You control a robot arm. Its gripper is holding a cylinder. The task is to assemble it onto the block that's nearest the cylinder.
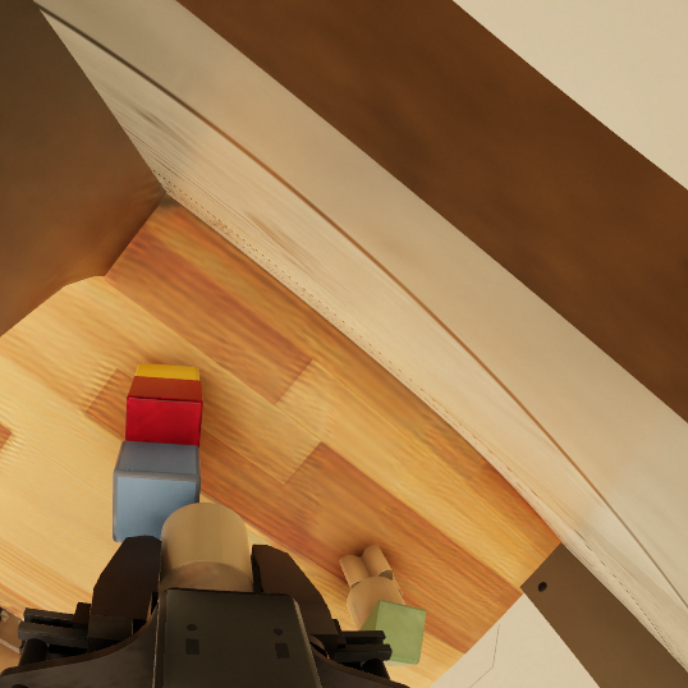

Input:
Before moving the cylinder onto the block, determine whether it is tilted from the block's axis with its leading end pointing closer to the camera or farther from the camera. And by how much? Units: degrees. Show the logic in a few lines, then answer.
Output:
Leading end at (204, 536)
20 mm back along its center line: (205, 576)
If it were straight, that would be at (206, 569)
The difference has a component of 6.9 px farther from the camera
At about 2.59 px/mm, that's 6.9 / 2.59 = 2.7 mm
Its back end leans asin(2.7 / 20) = 8° that way, so its leading end points closer to the camera
Answer: closer, 8 degrees

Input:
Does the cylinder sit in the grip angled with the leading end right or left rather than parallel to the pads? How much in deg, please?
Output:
0 degrees

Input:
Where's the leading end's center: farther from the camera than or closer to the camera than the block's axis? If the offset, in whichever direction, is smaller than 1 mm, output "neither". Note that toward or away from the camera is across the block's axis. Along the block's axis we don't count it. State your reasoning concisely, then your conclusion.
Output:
Leading end at (204, 536), block at (155, 511)
Gap along the axis ≈ 8.3 mm
Pushed straight on, it lands at (203, 523)
Its miss has a component of 10.8 px farther from the camera
Scale that way ≈ 2.46 px/mm
Offset = 10.8 / 2.46 = 4.4 mm
Answer: farther
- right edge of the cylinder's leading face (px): (247, 536)
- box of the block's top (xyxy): [112, 471, 201, 549]
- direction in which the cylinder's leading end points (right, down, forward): [-0.06, -0.44, 0.90]
